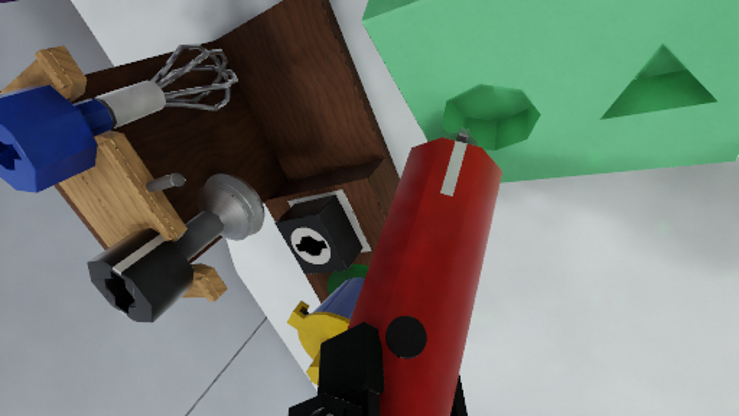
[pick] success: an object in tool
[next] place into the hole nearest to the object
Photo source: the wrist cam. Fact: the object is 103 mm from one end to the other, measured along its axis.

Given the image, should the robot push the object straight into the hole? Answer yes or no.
No. Tilt the object's tail end 7° right, pivoting on its leading end. Shift the object 9.5 mm right. Then guide it straight in.
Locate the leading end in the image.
(461, 139)
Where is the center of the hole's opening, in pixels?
(488, 120)
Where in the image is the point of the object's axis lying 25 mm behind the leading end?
(446, 190)
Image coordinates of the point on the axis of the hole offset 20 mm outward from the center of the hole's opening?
(484, 160)
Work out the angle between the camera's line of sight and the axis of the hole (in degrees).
47
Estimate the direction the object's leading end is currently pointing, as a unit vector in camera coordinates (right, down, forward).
[0.32, -0.84, 0.43]
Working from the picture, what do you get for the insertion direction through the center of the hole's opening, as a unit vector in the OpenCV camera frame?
[0.21, -0.86, 0.47]
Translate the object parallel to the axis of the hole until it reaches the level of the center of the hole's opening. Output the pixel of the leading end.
(463, 120)
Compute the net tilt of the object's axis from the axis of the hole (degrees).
7
